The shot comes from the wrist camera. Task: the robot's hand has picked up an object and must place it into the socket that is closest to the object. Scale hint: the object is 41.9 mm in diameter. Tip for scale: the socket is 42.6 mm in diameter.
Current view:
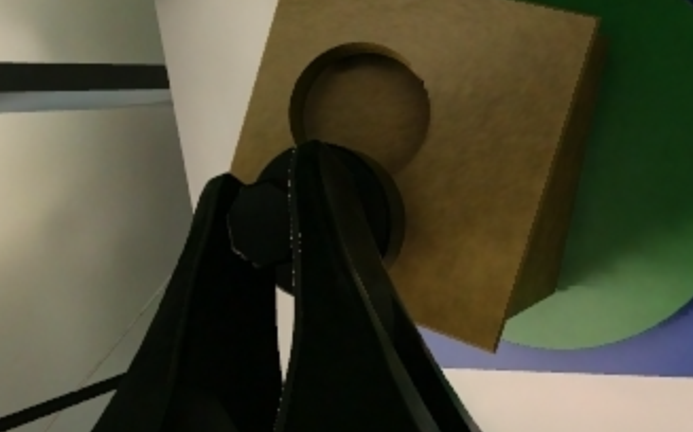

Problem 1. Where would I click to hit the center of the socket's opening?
[357, 112]
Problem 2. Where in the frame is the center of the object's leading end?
[335, 219]
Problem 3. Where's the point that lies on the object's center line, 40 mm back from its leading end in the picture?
[269, 223]
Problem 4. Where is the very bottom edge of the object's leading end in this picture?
[332, 293]
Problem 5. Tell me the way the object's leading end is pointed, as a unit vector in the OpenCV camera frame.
[0.43, 0.11, 0.90]
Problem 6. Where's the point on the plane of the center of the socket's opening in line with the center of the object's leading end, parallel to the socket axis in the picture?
[339, 217]
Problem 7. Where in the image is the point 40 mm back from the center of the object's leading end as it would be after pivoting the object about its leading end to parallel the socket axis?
[301, 241]
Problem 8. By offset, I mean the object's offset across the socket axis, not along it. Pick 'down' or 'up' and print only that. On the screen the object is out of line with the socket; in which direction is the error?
down
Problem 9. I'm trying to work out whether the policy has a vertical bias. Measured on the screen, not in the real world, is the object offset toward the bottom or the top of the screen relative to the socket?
Bottom
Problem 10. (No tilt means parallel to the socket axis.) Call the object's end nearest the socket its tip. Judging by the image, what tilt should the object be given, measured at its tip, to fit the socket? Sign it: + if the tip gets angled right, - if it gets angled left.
-11.3°
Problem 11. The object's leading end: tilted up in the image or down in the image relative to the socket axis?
Down
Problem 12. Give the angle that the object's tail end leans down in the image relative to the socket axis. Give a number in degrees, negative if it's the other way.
-5.2
